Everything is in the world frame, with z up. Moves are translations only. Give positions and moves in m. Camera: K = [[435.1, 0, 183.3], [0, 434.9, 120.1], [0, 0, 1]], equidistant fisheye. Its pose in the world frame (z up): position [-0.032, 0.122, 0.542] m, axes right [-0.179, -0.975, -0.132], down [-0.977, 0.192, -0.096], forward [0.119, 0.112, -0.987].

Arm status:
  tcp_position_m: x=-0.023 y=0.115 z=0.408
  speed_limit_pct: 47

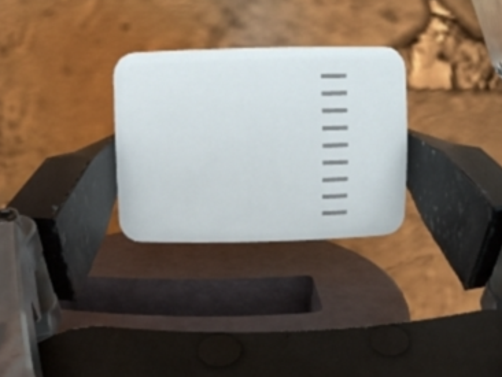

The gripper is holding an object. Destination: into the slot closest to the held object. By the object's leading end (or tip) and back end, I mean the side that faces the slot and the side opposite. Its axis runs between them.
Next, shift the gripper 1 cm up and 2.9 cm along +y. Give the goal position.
x=-0.023 y=0.144 z=0.418

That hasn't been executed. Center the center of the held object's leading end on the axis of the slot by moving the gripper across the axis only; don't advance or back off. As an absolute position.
x=-0.020 y=0.139 z=0.413
